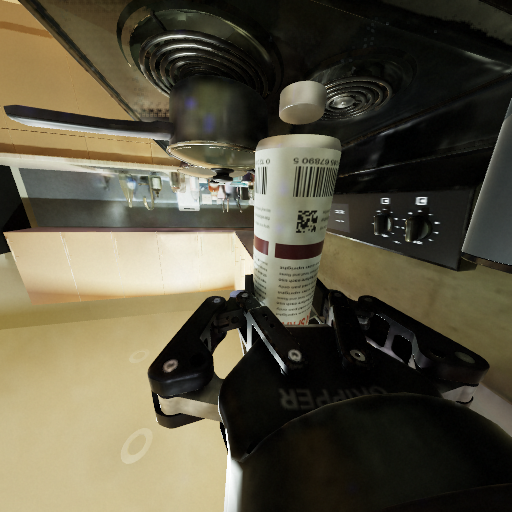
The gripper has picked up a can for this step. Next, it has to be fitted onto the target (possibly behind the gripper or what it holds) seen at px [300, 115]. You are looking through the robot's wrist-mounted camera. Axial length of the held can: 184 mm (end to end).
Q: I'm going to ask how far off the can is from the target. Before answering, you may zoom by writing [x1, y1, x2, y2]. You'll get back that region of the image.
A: [150, 40, 430, 320]
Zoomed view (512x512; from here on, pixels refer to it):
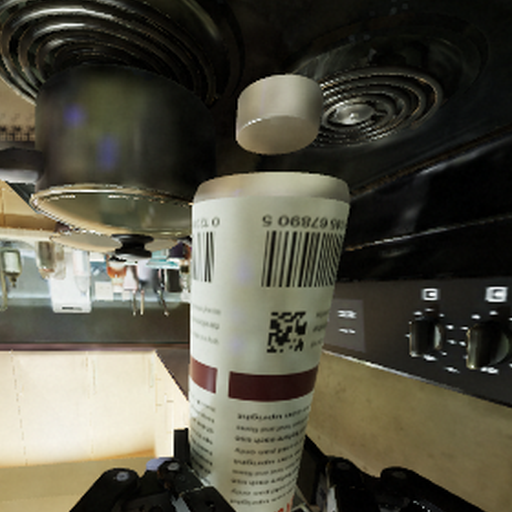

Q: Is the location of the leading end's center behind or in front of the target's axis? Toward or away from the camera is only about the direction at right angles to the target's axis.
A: Behind

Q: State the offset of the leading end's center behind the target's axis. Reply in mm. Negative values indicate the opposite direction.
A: +2.6

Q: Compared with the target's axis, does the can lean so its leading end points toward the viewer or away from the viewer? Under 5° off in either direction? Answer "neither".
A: Toward

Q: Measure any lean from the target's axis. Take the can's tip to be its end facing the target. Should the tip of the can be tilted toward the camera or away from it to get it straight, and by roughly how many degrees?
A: Away from the camera, 7°

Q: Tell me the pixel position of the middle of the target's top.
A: [275, 138]

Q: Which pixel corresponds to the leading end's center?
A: [269, 188]

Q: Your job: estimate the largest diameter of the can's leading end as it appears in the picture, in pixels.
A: 152

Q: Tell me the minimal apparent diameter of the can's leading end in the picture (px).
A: 28

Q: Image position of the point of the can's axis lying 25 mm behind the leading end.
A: [261, 266]

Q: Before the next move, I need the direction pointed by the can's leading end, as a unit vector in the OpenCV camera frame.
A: [0.02, -0.91, -0.41]

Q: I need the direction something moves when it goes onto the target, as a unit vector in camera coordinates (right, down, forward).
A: [0.04, -0.95, -0.30]

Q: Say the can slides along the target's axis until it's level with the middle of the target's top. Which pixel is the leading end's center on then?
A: [274, 142]
